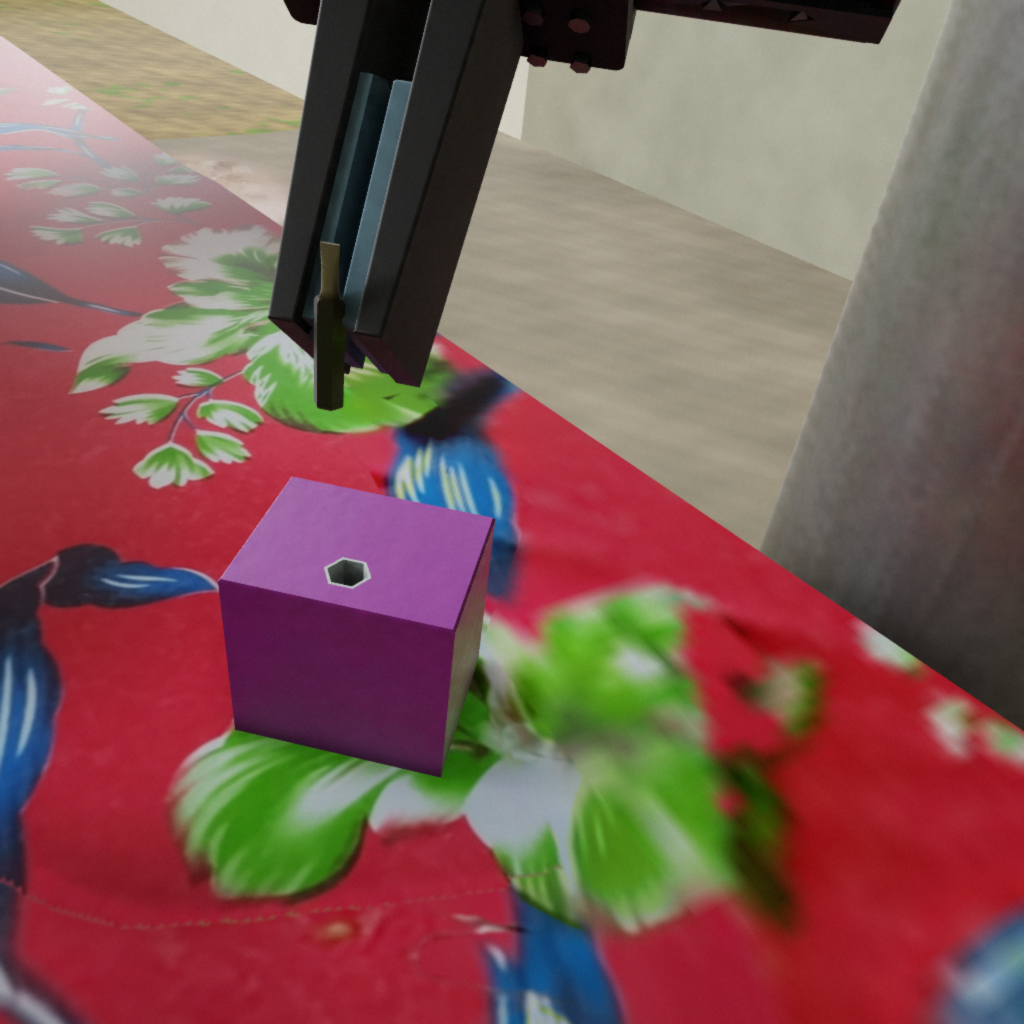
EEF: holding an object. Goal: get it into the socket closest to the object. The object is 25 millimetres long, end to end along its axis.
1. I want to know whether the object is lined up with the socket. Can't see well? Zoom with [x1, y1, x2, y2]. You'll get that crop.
[170, 120, 650, 600]
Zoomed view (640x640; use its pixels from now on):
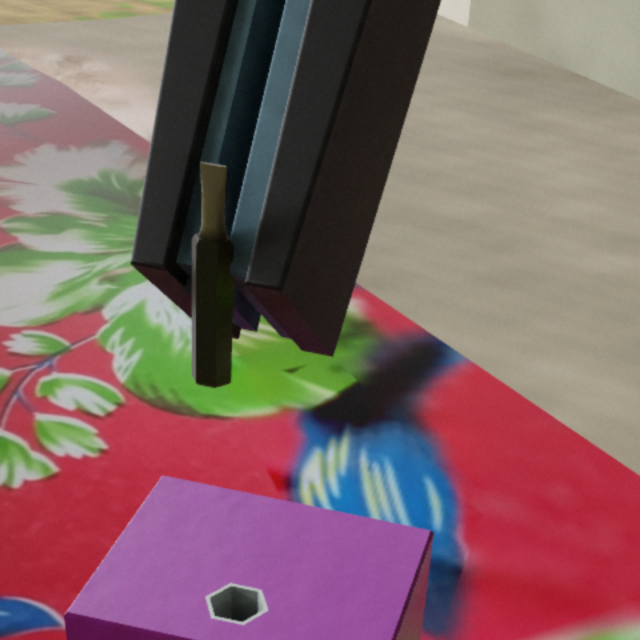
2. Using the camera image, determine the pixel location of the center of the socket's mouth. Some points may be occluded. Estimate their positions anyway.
x=236, y=603
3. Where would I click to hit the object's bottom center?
x=211, y=381
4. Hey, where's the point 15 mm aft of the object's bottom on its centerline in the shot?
x=212, y=256
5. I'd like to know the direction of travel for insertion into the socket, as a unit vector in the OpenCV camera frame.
[-0.11, 0.79, 0.60]
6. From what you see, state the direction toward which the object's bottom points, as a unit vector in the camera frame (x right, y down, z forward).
[-0.12, 0.84, 0.53]
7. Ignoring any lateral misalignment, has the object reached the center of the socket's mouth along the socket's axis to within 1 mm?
no
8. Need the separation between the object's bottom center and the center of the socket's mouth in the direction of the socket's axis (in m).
0.0340
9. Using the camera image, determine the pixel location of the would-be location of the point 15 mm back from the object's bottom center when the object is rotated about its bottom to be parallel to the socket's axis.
x=209, y=260
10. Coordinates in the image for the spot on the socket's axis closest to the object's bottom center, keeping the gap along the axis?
x=236, y=381
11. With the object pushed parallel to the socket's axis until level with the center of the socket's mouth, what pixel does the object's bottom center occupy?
x=214, y=603
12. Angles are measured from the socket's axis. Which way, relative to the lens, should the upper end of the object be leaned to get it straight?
Toward the lens
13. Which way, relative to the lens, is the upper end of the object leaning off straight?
Away from the lens
